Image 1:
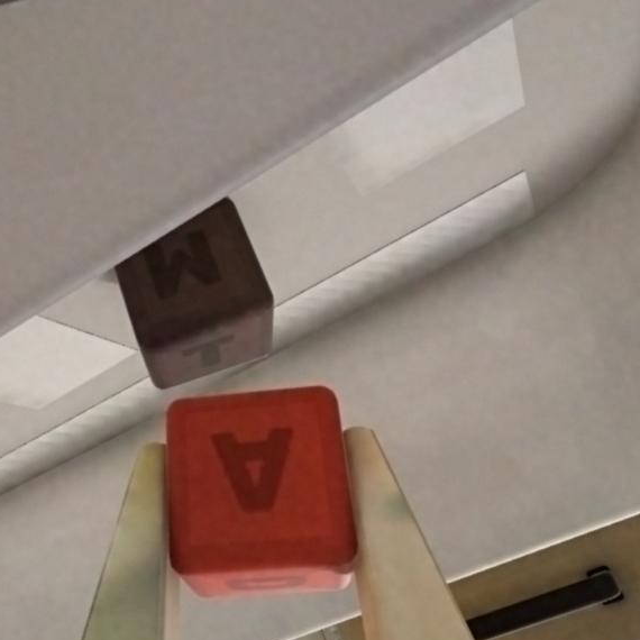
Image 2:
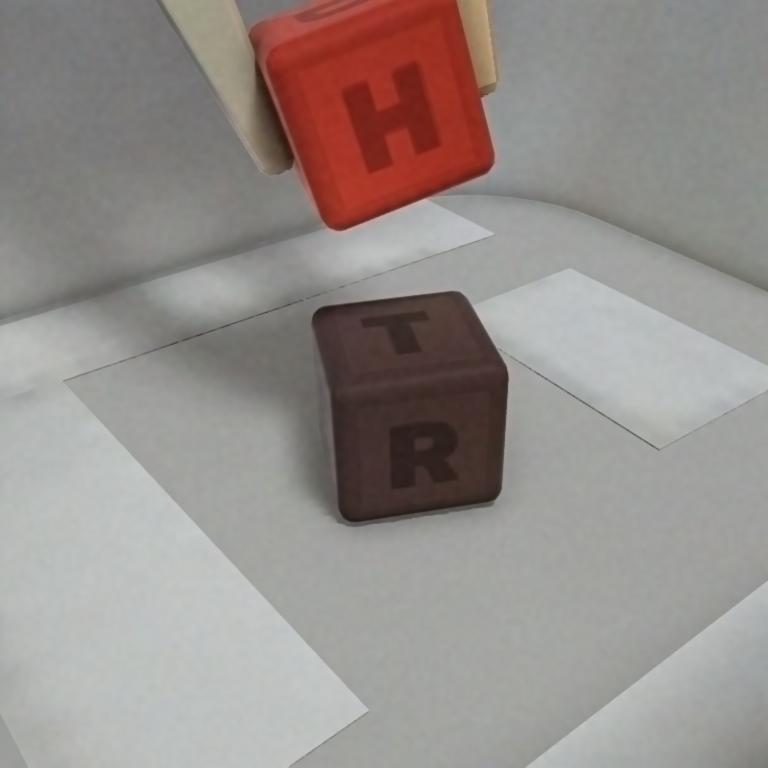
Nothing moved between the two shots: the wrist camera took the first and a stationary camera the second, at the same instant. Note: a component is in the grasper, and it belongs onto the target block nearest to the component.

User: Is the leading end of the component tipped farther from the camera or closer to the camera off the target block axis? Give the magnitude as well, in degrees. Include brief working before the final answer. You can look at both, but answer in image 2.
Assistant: If it were straight, the component would be seen about 69° from end-on
It's seen about 70° from end-on
Its back end leans 70 - 69 = 1° farther from the camera, so its leading end points closer to the camera
Answer: Closer, 1 degree

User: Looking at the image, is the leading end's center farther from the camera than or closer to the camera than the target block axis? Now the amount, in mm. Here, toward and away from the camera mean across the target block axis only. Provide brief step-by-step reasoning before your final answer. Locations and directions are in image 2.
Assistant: Image 2: leading end at x=395, y=181, target block at x=404, y=332
Image 1: leading end at x=254, y=417, target block at x=213, y=352
Let g be the gap along the axis, d the offset away from image 2's camera, and s the offset to the right in image 2
s ≈ -1.3 mm
In image 2 it looks 30.0 mm out along the axis: 0.86 g + 0.51 d = 30.0
In image 1 it looks 16.2 mm out along the axis: 0.92 g - 0.37 d + 0.11 s = 16.2
Solving: g = 24.7 mm, d = 17.2 mm
Answer: Farther, 17.2 mm

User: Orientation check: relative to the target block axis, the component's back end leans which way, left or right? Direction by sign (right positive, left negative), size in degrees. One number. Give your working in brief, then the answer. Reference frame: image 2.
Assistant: Leading end at x=395, y=181
30 mm back along its center line: x=347, y=29
If it were straight, that would be at x=392, y=21
The difference has a component of 45.2 px left
At about 5.54 px/mm, that's 45.2 / 5.54 = 8.2 mm
Its back end leans asin(8.2 / 30) = 16° that way, so its leading end points right
Answer: -16

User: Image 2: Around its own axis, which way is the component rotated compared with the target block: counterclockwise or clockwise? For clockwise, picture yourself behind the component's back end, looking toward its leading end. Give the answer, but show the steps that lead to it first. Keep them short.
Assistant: Across its leading end, its midline runs from x=318, y=211 to x=471, y=150
Matched to the target block, that would run from x=317, y=209 to x=473, y=152
So it's rolled about 3° counterclockwise
Answer: Counterclockwise
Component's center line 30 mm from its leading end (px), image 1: x=266, y=560
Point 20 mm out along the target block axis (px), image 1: x=239, y=425
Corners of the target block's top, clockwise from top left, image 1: x=143, y=347, x=274, y=304, x=272, y=357, x=159, y=394
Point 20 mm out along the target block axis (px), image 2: x=403, y=239
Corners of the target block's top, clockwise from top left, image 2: x=313, y=303, x=462, y=286, x=507, y=364, x=335, y=387
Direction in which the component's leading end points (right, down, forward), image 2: [0.30, 0.80, 0.53]
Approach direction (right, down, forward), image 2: [0.03, 0.83, 0.56]
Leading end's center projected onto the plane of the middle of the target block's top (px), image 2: x=397, y=290
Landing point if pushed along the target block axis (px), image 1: x=217, y=321

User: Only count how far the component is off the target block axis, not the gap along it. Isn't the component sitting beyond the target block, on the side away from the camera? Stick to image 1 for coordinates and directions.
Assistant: No

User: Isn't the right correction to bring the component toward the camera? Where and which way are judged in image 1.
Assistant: No

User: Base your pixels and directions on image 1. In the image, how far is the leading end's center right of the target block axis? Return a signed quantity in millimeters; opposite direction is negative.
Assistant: +3.8

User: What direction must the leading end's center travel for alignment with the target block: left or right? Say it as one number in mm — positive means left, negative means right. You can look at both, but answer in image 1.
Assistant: +3.8
